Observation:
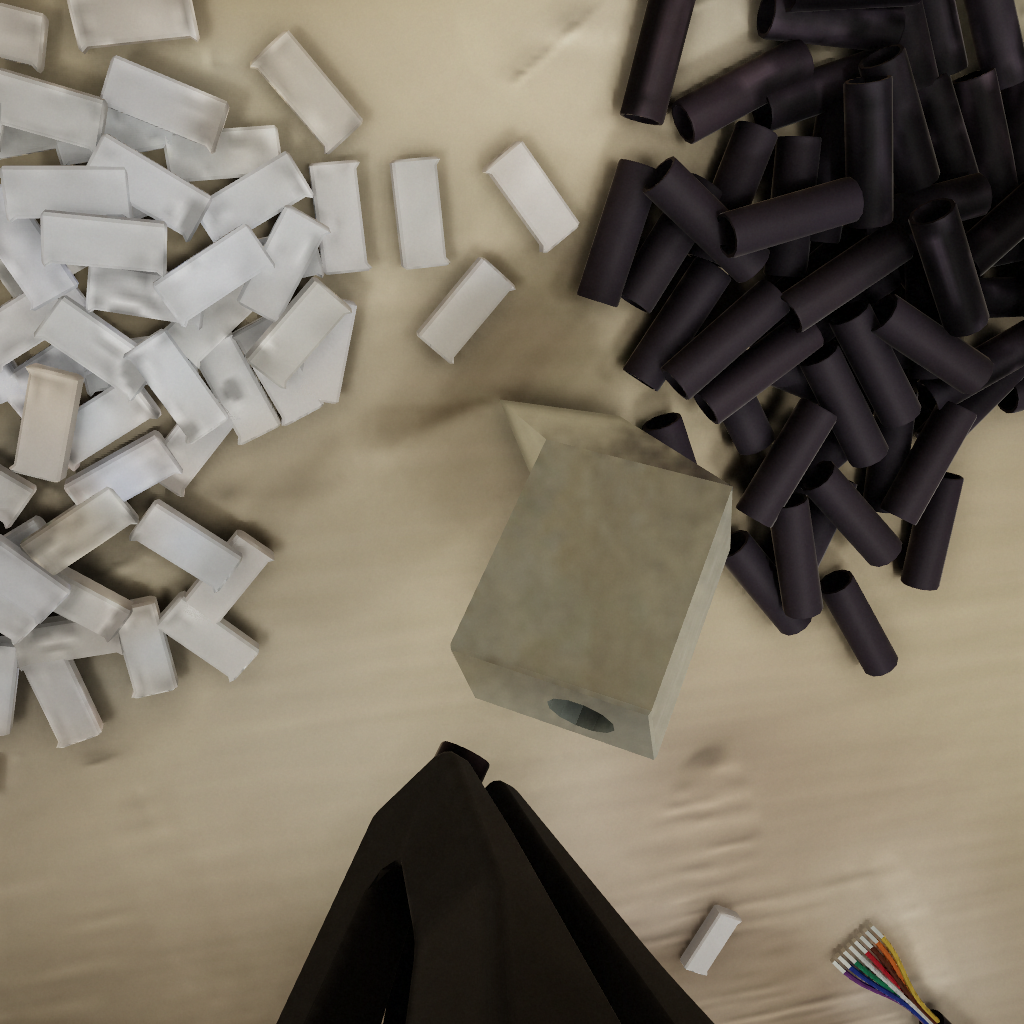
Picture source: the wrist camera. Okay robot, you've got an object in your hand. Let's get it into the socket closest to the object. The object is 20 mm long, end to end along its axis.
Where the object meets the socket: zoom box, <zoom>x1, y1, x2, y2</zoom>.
<zoom>280, 550, 700, 970</zoom>
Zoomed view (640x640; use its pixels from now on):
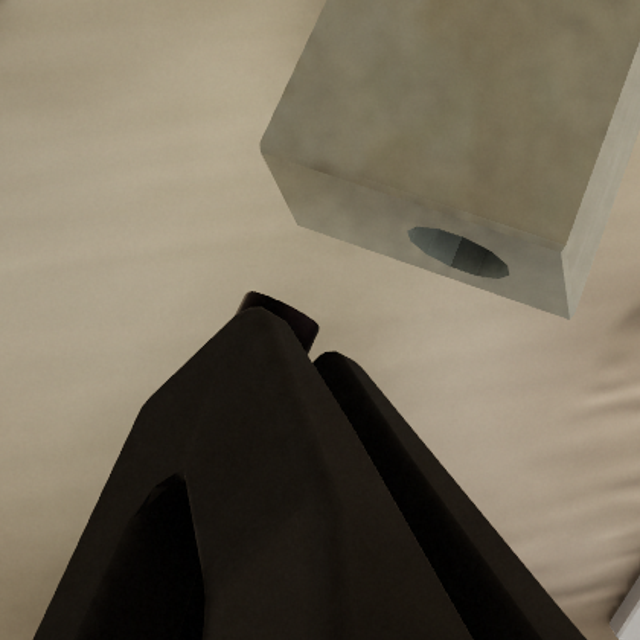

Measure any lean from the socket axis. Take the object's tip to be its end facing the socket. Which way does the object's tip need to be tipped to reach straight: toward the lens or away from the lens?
Away from the lens, by 4°.

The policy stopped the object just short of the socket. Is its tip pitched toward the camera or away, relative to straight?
Its tip is pitched toward the camera.

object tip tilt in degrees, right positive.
2

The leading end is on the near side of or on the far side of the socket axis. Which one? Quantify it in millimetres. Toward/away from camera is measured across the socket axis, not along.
far side, 6.1 mm

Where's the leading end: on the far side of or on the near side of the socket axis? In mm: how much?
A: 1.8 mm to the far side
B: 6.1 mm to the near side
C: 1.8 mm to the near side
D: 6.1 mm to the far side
D
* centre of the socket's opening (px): (458, 253)
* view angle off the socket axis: 73°
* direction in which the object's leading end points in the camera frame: [0.42, -0.83, 0.36]

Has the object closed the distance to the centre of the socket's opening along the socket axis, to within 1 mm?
no
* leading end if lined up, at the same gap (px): (420, 349)
